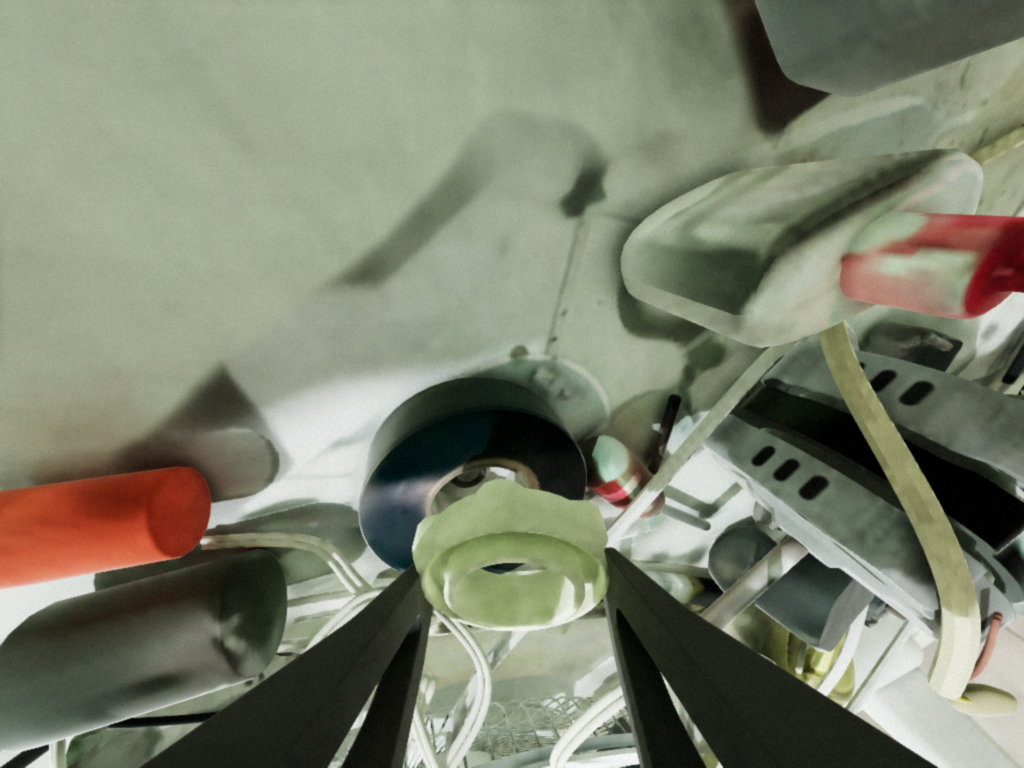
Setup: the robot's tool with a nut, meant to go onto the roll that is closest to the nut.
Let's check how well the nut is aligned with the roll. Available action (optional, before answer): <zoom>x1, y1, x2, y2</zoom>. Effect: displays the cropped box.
<zoom>270, 280, 690, 700</zoom>
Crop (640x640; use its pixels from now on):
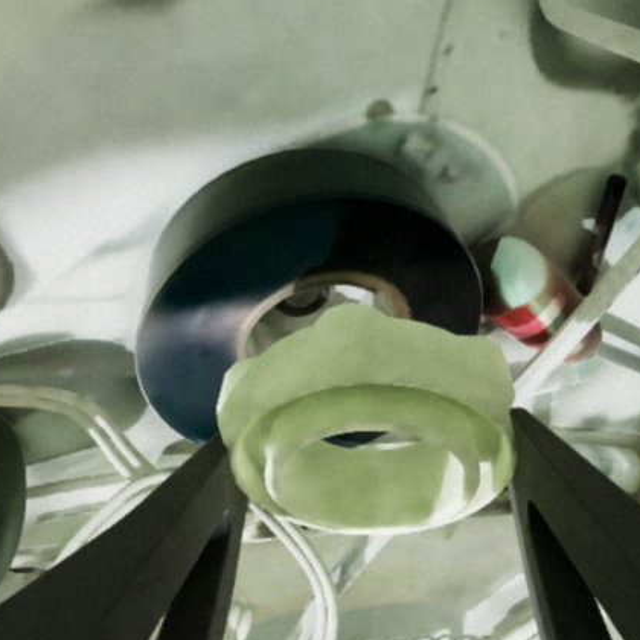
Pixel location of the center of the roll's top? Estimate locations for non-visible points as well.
(322, 346)
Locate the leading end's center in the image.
(372, 404)
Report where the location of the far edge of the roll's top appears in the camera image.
(352, 451)
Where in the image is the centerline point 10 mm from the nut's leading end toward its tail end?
(372, 458)
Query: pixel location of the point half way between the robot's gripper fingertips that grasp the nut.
(376, 441)
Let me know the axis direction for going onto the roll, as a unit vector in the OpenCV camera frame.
[-0.25, -0.44, 0.86]
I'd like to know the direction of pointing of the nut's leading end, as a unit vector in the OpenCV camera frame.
[0.00, -0.53, 0.85]
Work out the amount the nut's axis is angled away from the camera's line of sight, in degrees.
57 degrees
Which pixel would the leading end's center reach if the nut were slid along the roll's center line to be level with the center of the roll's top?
(348, 326)
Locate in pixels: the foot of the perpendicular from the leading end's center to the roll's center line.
(341, 427)
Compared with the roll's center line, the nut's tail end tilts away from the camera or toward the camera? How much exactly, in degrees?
away, 3 degrees
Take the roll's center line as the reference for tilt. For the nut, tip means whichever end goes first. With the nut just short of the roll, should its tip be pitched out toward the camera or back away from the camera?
Back away from the camera
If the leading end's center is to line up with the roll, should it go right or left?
left
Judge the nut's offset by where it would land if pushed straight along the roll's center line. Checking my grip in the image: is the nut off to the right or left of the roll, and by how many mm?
Right, 7 mm
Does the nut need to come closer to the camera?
No.
